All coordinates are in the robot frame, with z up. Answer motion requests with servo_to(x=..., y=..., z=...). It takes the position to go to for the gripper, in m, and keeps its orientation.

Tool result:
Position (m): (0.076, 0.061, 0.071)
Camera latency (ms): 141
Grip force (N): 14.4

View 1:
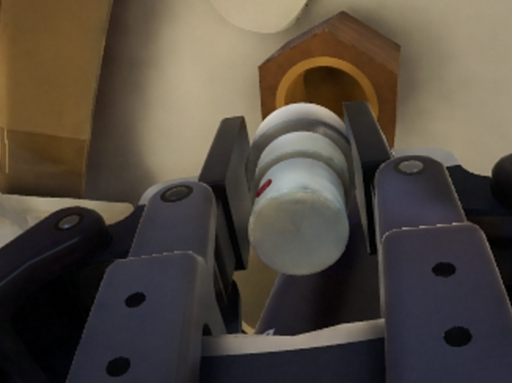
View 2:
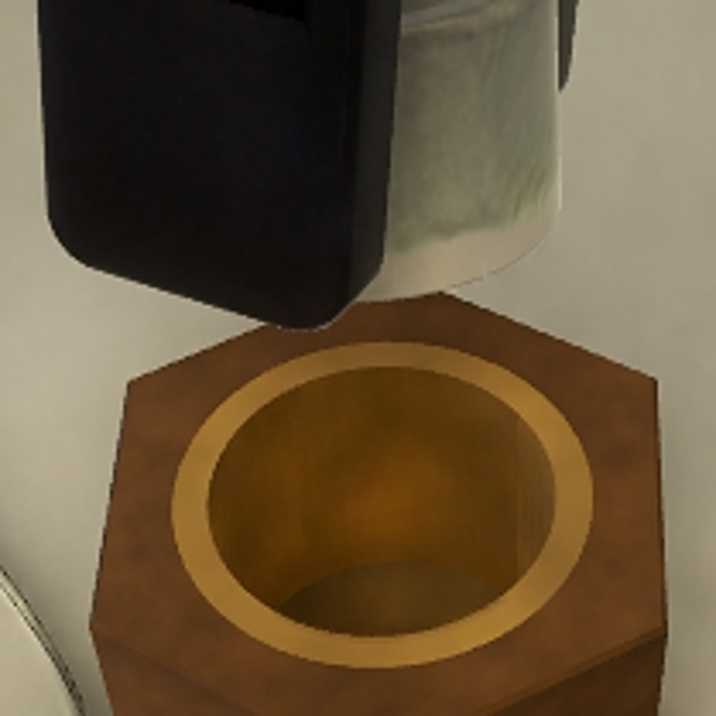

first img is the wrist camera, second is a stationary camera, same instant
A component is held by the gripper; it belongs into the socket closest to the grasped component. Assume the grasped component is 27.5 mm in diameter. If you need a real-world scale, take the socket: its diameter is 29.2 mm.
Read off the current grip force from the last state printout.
14.4 N
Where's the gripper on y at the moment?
0.061
